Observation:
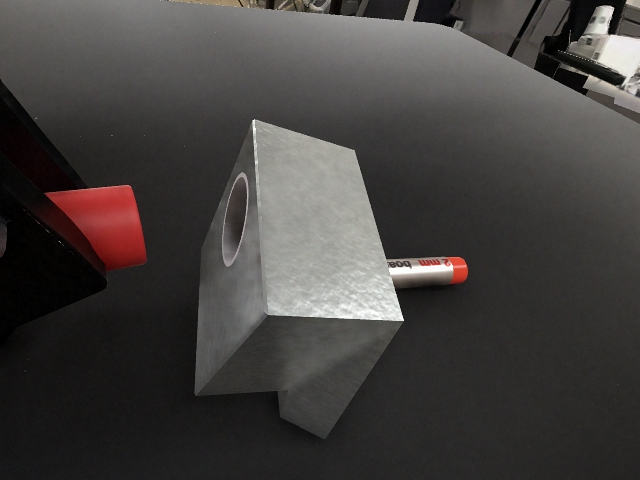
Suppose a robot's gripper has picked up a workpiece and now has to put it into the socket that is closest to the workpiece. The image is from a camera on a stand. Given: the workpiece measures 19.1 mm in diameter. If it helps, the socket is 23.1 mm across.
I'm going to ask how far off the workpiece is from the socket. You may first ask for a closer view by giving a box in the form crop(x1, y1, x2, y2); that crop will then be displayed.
crop(40, 130, 330, 420)
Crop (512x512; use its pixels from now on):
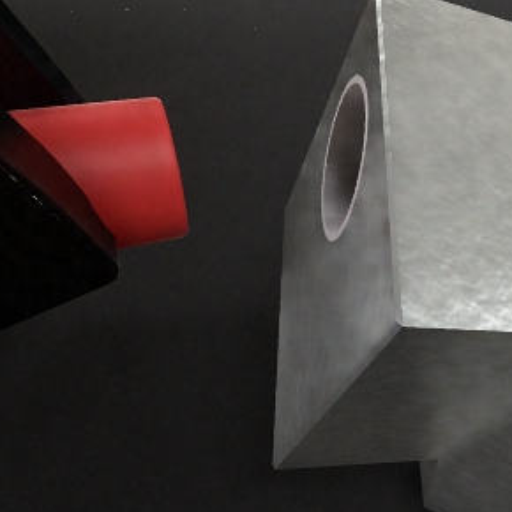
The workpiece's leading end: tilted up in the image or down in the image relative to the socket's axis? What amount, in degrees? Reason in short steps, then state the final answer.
Leading end at [173, 167]
10 mm back along its center line: [86, 180]
If it were straight, that would be at [86, 155]
The difference has a component of 24.5 px down in the image
At about 7.8 px/mm, that's 24.5 / 7.8 = 3.1 mm
Its tail end leans asin(3.1 / 10) = 18° that way, so its leading end points up in the image
Answer: Up, 18°
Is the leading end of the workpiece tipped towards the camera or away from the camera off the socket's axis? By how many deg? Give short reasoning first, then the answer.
If it were straight, the workpiece would be seen about 91° from end-on
It's seen about 86° from end-on
Its tail end leans 91 - 86 = 5° towards the camera, so its leading end points away from the camera
Answer: Away, 5°
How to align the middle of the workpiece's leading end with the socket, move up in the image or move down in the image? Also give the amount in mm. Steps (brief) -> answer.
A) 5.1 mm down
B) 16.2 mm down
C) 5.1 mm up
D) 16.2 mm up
Leading end at [173, 167], socket at [342, 157]
Gap along the axis ≈ 22.5 mm
Pushed straight in, it lands at [337, 191]
Its miss has a component of 33.6 px down in the image
Scale that way ≈ 6.53 px/mm
Offset = 33.6 / 6.53 = 5.1 mm
Answer: C
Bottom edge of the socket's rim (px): [330, 232]
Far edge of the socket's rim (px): [327, 157]
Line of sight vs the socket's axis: 77°
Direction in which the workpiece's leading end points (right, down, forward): [0.84, -0.18, 0.51]
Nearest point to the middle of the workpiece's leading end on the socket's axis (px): [179, 130]
